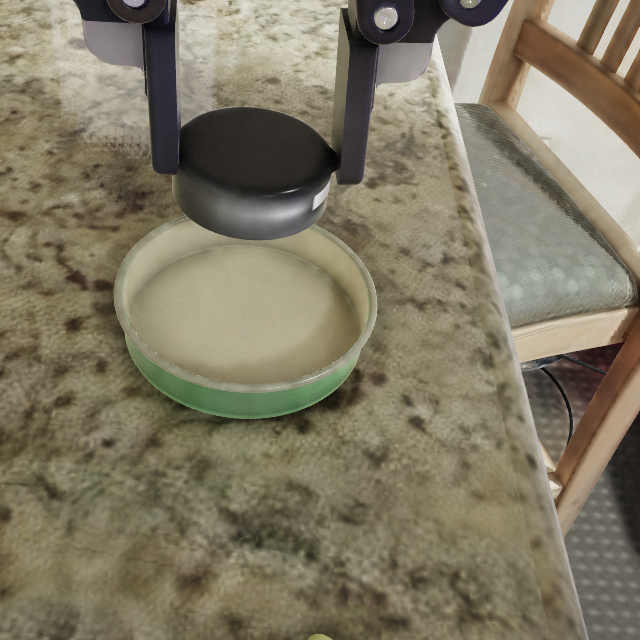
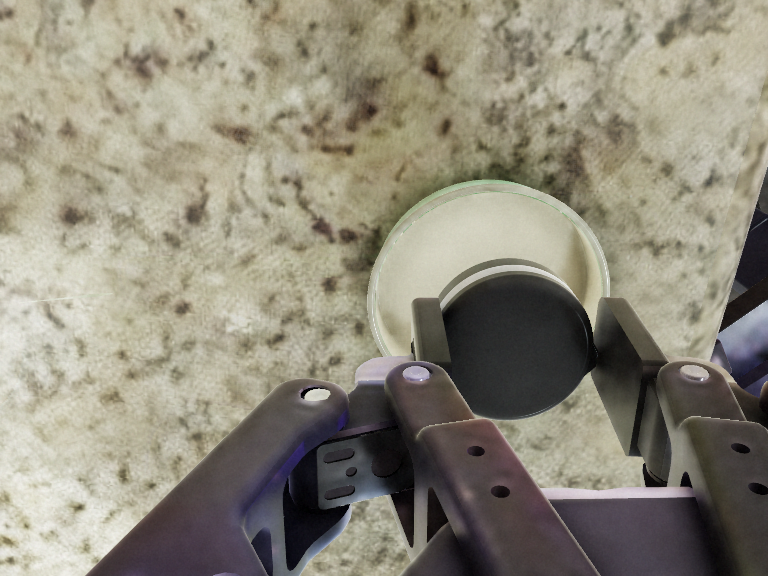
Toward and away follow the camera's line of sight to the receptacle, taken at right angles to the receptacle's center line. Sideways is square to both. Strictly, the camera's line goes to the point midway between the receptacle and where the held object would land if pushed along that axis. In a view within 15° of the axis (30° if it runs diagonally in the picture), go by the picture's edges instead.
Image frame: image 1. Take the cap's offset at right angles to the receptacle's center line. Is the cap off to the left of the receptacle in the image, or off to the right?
It's off to the left.
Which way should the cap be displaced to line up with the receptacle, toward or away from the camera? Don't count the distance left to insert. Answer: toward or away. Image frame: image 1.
toward
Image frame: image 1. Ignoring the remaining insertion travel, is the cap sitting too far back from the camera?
Yes.
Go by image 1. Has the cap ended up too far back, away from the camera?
Yes
